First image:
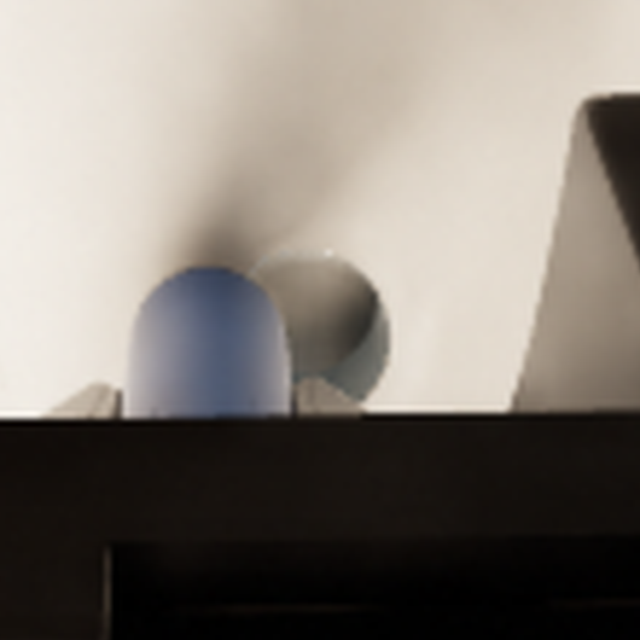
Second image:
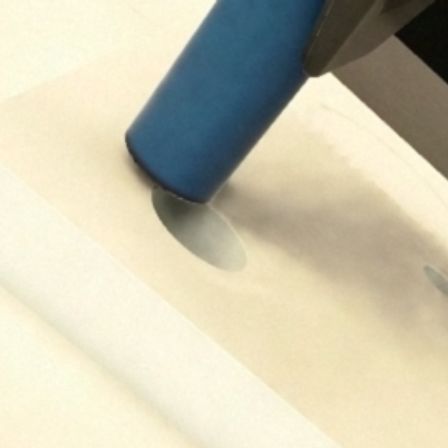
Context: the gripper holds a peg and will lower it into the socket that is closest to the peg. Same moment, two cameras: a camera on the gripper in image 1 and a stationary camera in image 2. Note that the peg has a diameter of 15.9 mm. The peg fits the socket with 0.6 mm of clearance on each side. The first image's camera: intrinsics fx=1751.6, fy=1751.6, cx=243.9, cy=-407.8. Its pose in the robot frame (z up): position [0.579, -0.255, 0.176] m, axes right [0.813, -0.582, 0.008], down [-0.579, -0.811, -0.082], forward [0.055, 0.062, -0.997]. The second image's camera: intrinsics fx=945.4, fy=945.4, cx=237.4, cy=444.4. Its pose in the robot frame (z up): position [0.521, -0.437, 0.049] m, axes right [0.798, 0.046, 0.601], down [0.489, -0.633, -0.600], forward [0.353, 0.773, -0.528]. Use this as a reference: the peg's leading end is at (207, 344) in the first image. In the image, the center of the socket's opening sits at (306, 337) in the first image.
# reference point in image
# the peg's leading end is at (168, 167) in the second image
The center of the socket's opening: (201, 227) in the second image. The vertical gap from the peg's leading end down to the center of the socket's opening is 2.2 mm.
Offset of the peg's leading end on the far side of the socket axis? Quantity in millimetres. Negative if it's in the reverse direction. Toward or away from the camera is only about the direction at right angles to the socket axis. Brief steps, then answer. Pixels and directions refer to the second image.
The second image: leading end at (168, 167), socket at (201, 227)
The first image: leading end at (207, 344), socket at (306, 337)
Let g be the gap along the axis, d the offset away from the second image's camera, and s the offset to the right in the second image
s ≈ -9.1 mm
In the second image it looks 3.6 mm out along the axis: 0.92 g + 0.4 d + 0.01 s = 3.6
In the first image it looks -0.6 mm out along the axis: 0.32 g - 0.91 d - 0.28 s = -0.6
Solving: g = 2.2 mm, d = 4.2 mm
Answer: +4.2

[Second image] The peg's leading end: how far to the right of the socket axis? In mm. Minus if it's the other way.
-9.1
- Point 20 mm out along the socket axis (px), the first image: (315, 412)
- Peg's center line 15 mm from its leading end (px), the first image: (206, 402)
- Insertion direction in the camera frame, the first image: [-0.01, 0.08, 1.00]
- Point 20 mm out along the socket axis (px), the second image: (286, 121)
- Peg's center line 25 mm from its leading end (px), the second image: (272, 27)
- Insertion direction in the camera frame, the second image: [-0.60, 0.60, 0.53]
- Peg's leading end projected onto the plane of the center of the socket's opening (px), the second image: (160, 178)
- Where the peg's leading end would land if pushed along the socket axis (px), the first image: (207, 336)

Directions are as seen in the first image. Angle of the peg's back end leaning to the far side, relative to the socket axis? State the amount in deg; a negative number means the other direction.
+1
